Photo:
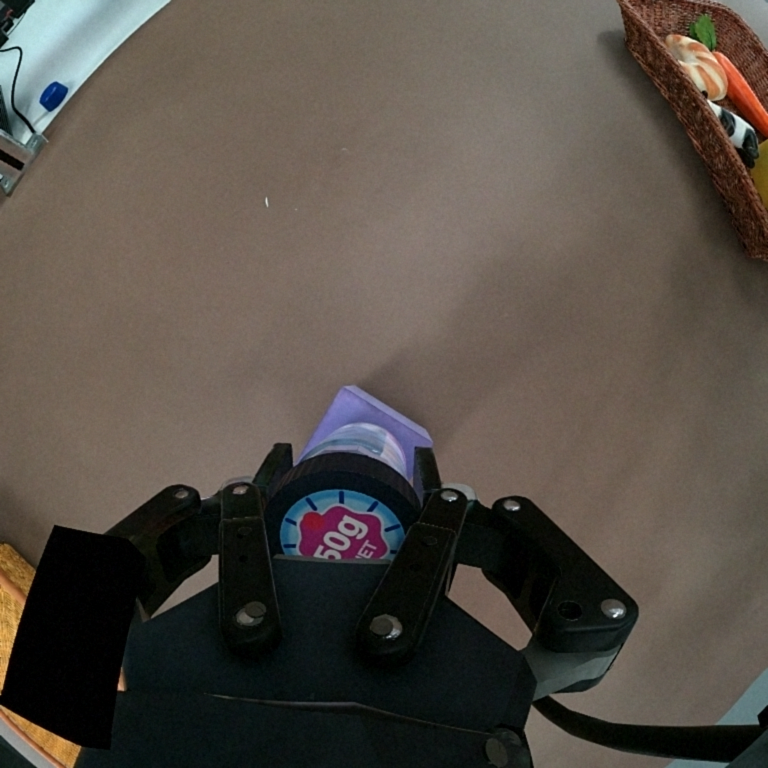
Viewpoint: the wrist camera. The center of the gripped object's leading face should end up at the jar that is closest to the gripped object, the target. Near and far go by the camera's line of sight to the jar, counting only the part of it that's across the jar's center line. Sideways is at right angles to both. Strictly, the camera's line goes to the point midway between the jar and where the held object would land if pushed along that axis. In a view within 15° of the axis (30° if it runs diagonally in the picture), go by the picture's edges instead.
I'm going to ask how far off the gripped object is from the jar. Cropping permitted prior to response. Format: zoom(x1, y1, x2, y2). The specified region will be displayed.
zoom(250, 390, 480, 620)
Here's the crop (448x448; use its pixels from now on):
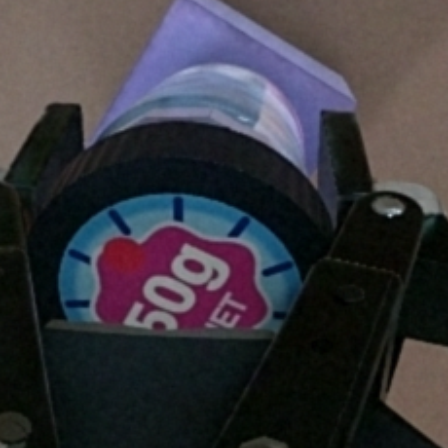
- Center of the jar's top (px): (182, 231)
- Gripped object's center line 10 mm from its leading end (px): (180, 287)
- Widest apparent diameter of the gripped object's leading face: 296 px
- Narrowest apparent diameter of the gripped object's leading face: 242 px
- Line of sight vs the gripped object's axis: 34°
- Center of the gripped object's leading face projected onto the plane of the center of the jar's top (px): (194, 234)
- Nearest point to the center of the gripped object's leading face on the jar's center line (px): (173, 251)
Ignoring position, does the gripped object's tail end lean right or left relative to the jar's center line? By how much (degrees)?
6° right
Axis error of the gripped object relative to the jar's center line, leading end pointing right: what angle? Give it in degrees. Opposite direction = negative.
-6
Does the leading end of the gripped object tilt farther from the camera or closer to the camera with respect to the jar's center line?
Closer
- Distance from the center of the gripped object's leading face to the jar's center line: 2.3 mm
